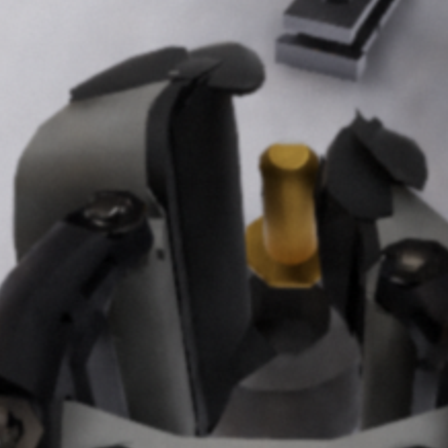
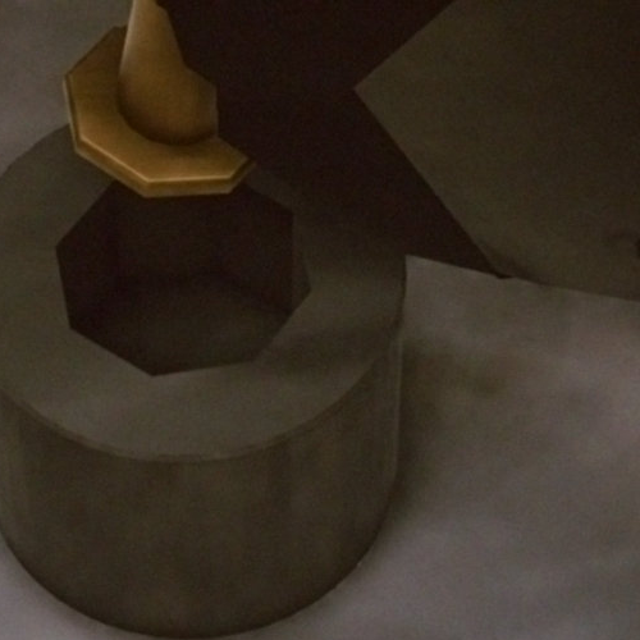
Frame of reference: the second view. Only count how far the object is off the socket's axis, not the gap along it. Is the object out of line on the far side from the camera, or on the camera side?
On the far side from the camera, 3 mm.
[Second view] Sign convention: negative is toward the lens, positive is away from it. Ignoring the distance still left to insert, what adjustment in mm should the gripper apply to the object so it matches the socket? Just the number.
-3
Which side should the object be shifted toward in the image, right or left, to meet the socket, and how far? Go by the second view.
Right, 1 mm
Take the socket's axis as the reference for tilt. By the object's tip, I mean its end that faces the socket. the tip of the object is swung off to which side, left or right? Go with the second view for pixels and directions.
left
